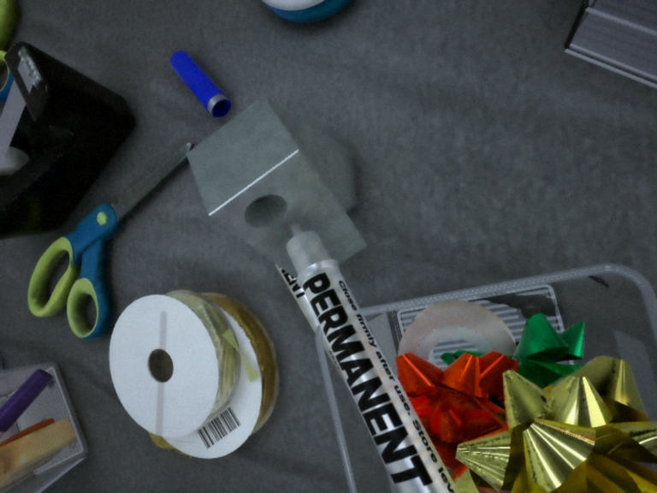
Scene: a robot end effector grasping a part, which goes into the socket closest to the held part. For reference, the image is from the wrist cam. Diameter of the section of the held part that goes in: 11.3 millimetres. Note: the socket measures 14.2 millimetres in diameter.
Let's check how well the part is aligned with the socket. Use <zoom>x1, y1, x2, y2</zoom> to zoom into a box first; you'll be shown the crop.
<zoom>200, 160, 350, 310</zoom>
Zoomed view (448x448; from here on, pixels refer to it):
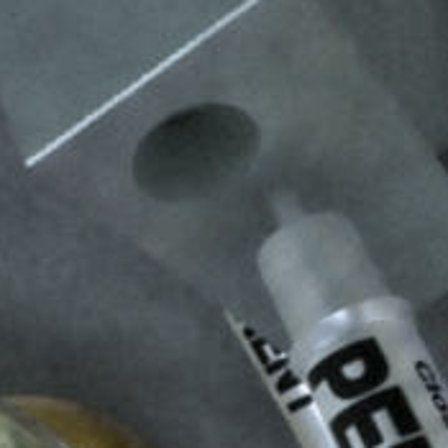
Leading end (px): [277, 190]
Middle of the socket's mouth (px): [197, 155]
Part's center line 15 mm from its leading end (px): [329, 293]
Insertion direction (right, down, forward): [-0.42, -0.72, 0.55]
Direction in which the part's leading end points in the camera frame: [-0.41, -0.76, 0.49]
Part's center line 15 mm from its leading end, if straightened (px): [330, 287]
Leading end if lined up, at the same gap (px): [203, 167]
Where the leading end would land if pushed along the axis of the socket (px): [271, 178]

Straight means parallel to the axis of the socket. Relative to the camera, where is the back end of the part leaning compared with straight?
Away from the camera

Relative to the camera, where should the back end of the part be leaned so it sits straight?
Toward the camera

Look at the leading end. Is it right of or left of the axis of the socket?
Right

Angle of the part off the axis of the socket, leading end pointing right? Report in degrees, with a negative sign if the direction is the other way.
1

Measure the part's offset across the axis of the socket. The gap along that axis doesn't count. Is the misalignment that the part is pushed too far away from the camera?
Yes

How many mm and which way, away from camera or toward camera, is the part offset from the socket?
9 mm away from the camera.
